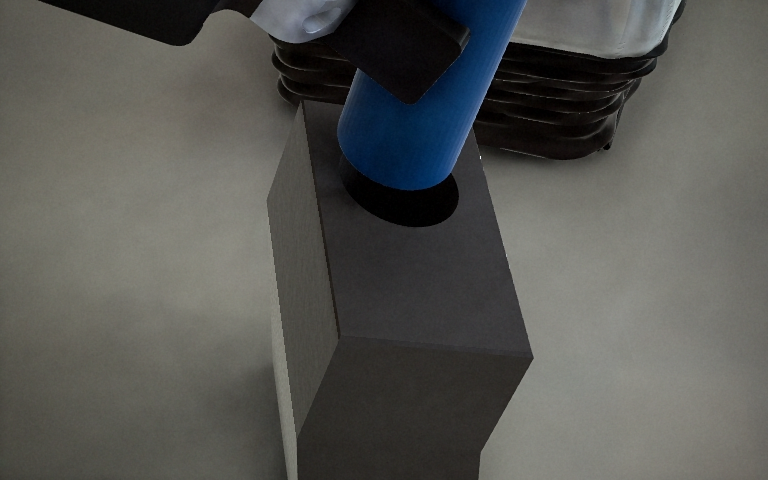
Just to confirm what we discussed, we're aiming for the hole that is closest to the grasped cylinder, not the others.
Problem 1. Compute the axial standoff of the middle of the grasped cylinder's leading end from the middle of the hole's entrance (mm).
9.0 mm
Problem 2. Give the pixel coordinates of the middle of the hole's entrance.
[399, 180]
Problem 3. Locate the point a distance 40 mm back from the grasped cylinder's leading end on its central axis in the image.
[447, 17]
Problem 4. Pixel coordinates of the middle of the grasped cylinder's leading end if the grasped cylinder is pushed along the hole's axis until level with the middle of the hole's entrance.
[384, 172]
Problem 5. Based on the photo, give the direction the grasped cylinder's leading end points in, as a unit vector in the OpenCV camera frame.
[-0.27, 0.64, 0.72]
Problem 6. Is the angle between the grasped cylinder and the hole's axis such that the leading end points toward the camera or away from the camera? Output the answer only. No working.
Away
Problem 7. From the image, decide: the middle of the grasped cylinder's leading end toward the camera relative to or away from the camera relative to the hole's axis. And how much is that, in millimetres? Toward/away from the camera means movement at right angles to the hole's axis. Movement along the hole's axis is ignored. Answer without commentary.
Away, 0.5 mm
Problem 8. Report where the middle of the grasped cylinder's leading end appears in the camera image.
[395, 144]
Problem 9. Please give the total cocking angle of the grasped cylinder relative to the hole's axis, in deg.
4°
